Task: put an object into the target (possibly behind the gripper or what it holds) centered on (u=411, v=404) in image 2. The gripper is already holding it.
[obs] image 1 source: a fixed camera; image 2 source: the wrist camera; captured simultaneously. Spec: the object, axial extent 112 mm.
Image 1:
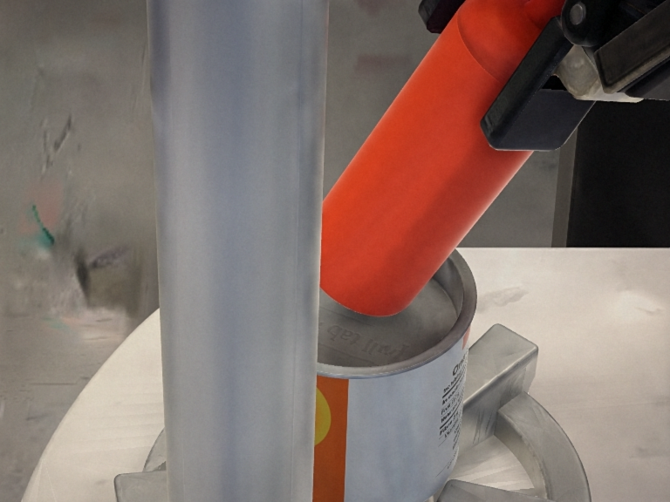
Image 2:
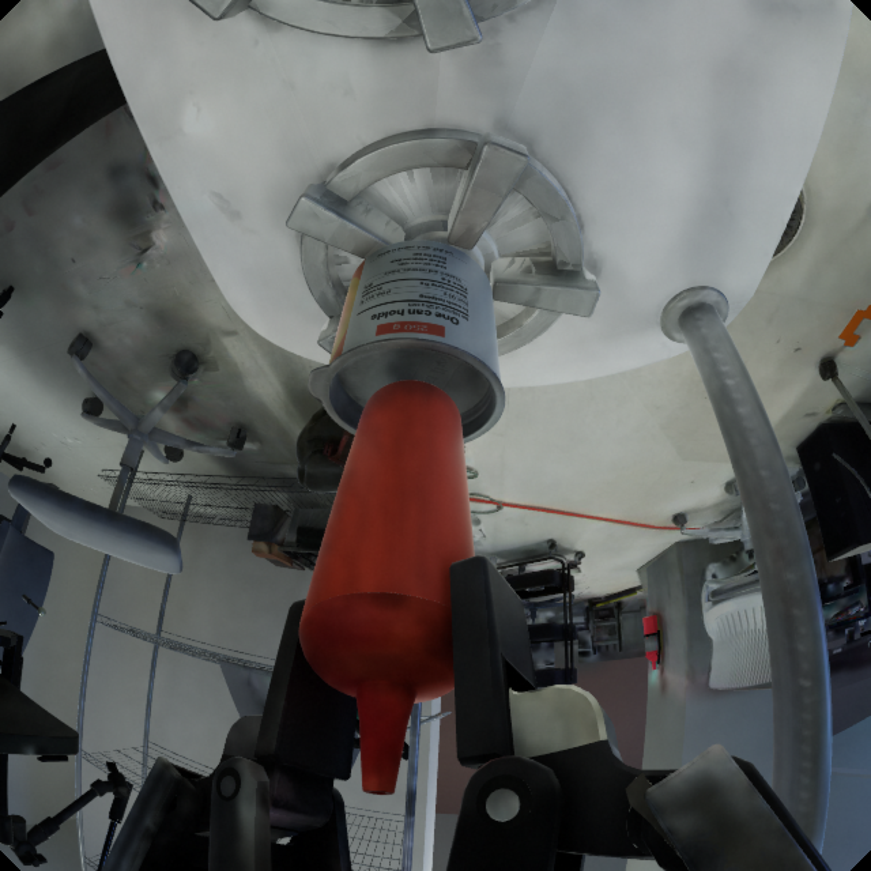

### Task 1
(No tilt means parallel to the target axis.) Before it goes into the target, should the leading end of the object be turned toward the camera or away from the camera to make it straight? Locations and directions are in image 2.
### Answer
toward
